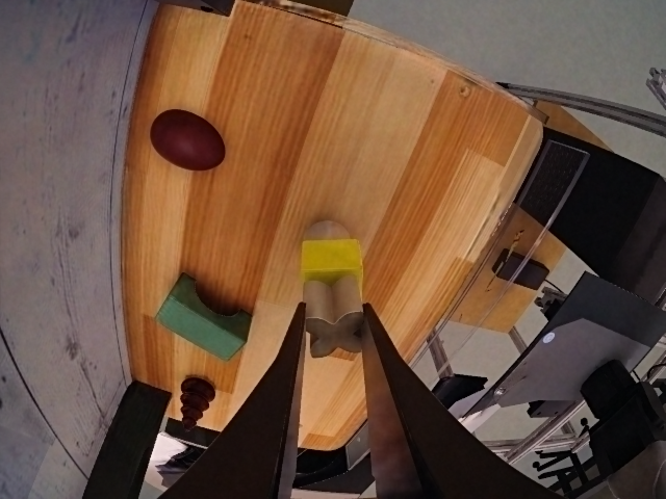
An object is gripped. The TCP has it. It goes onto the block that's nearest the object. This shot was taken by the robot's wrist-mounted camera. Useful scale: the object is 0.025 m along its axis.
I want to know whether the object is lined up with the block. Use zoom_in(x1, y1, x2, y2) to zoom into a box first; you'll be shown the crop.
zoom_in(270, 230, 380, 340)
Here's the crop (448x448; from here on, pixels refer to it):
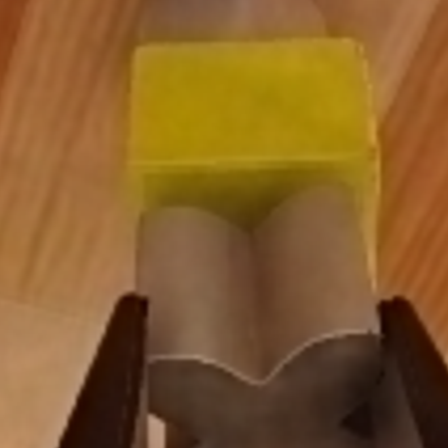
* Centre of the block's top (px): (255,266)
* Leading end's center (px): (259,279)
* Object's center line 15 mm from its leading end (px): (265,368)
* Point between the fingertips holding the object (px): (252,312)
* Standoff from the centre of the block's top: 3 mm
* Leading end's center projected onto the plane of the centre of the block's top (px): (259,263)
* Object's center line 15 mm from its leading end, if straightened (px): (265,367)

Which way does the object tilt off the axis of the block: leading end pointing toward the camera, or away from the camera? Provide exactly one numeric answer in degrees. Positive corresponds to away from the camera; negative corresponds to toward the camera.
0

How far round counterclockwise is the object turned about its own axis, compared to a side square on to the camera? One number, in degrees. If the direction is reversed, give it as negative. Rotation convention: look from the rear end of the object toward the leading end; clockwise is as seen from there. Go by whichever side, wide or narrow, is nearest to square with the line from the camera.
5

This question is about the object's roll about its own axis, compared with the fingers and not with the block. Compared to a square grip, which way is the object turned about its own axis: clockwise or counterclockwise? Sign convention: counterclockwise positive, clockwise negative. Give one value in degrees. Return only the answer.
11

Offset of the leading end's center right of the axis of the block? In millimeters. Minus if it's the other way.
0

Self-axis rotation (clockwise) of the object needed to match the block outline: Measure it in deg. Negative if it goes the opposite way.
7

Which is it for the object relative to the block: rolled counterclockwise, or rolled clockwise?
Counterclockwise

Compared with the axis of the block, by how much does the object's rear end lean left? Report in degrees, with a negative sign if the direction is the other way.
0
